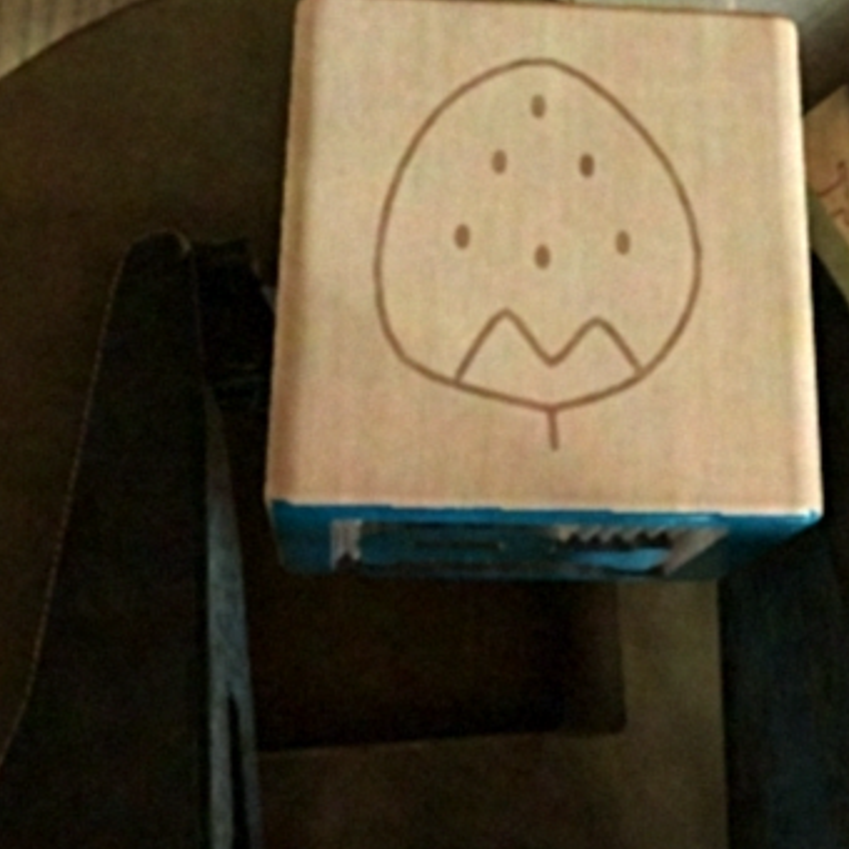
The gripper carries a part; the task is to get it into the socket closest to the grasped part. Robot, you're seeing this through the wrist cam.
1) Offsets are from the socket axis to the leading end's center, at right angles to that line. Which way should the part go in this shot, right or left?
It should go left.

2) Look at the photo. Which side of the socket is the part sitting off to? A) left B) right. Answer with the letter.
B

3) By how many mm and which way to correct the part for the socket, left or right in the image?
6 mm left

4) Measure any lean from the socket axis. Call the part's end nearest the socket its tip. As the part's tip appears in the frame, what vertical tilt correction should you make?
Tip tilted up

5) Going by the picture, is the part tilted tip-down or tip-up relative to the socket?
tip-down

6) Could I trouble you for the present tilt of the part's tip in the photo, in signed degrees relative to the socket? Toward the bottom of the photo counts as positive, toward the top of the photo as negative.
+3°

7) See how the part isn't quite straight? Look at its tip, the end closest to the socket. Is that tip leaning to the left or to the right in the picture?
Right

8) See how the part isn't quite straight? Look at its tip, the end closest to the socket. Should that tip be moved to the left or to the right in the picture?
Left

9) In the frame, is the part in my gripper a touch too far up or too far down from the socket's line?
up

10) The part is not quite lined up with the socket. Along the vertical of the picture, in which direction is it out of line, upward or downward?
Upward

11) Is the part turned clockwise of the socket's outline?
Yes.
